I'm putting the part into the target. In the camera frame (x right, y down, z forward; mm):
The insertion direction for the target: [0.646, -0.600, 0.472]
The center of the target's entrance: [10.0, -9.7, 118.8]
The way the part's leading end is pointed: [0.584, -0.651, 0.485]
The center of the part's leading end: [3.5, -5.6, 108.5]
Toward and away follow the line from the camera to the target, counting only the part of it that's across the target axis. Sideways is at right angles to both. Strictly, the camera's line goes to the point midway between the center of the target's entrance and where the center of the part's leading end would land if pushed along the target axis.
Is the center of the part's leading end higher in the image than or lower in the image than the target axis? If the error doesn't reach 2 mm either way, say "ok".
ok

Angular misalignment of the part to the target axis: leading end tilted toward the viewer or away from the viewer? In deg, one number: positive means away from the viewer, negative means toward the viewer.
1.0

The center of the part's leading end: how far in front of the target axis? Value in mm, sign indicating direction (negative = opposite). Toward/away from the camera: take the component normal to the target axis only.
5.5

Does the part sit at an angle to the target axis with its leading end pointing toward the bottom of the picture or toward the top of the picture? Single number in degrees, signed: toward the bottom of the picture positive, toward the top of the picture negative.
-4.5
